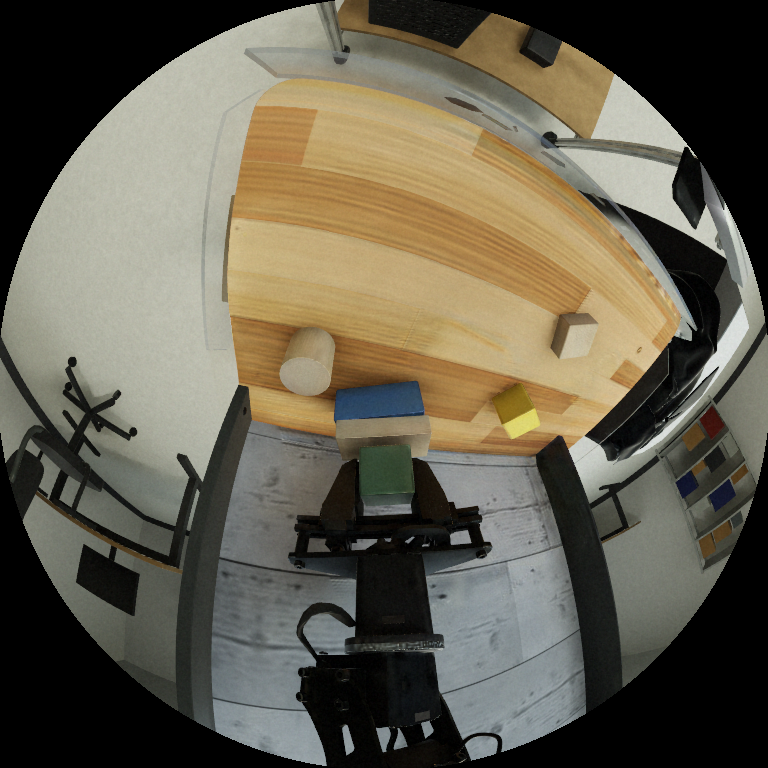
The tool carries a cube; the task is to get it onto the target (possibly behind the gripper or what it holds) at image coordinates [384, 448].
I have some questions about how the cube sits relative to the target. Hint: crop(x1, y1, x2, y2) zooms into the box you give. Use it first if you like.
crop(300, 400, 470, 570)
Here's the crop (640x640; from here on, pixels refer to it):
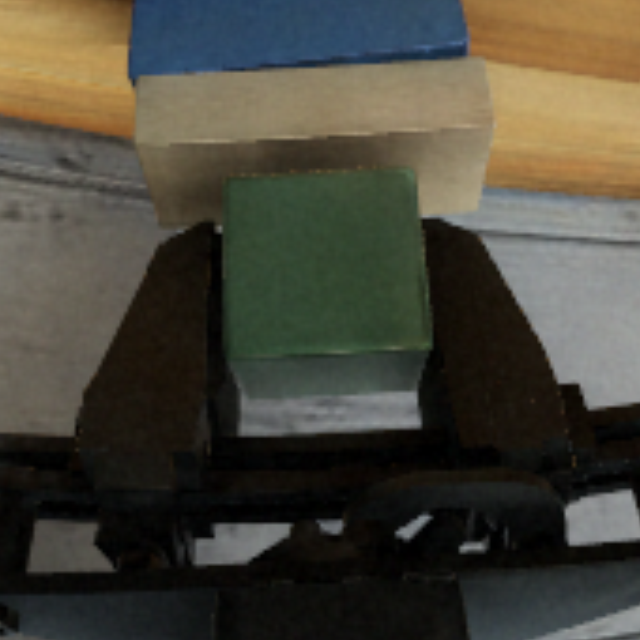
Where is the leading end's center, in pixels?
(320, 205)
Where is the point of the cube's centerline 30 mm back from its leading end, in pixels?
(330, 377)
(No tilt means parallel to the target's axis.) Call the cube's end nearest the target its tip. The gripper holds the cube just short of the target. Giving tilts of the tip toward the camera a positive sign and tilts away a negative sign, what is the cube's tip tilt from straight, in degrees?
+6.4°
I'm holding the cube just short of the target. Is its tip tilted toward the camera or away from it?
Toward the camera.
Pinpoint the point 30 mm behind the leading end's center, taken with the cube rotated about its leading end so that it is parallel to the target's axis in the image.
(331, 370)
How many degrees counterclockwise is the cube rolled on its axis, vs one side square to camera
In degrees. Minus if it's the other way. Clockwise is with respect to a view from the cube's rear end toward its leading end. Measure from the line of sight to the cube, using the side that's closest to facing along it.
0.1
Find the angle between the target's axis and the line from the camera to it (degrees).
58.5°
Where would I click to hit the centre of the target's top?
(317, 183)
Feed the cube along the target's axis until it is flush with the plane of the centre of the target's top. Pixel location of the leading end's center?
(318, 171)
